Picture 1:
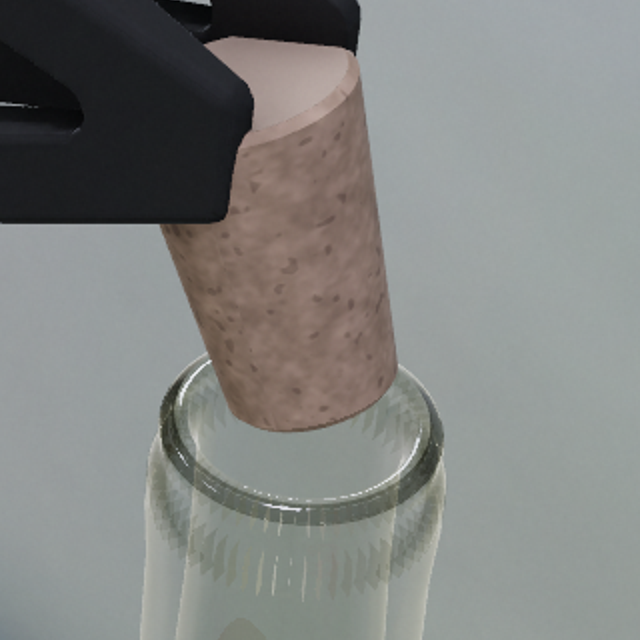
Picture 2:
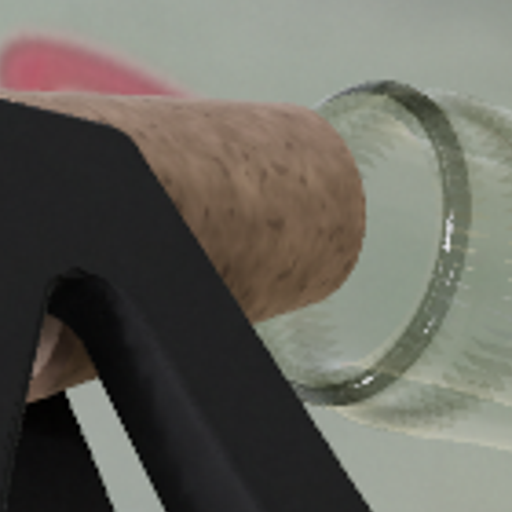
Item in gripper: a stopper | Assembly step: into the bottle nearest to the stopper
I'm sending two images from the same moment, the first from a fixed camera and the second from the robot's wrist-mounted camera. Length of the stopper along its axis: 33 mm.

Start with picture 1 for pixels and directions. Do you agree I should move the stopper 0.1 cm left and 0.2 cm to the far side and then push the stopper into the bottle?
Not yet. Tilt the stopper's back end 17° right and 10° to the near side, pivoting on its leading end. Then make that move, and slide it straight in.
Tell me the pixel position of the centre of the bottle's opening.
[302, 419]
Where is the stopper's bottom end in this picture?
[314, 390]
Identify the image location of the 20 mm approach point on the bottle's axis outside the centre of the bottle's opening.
[318, 259]
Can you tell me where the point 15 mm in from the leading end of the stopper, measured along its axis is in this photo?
[280, 255]
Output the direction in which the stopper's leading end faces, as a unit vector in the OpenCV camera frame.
[0.22, 0.84, 0.49]
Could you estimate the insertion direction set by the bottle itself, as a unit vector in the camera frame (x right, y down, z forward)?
[-0.06, 0.74, 0.67]
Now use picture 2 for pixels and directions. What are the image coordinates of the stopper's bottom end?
[292, 203]
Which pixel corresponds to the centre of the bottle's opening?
[336, 237]
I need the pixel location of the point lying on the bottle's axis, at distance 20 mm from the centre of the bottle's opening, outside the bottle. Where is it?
[139, 185]
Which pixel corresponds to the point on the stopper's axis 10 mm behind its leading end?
[205, 216]
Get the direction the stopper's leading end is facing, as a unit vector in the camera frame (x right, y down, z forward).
[0.80, -0.08, 0.60]
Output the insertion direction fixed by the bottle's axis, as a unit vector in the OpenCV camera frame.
[0.86, 0.22, 0.45]
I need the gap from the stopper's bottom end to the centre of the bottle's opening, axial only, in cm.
0.5
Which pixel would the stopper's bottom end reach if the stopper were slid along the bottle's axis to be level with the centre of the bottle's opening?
[340, 216]
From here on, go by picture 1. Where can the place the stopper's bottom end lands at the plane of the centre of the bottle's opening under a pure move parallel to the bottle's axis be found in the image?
[310, 430]
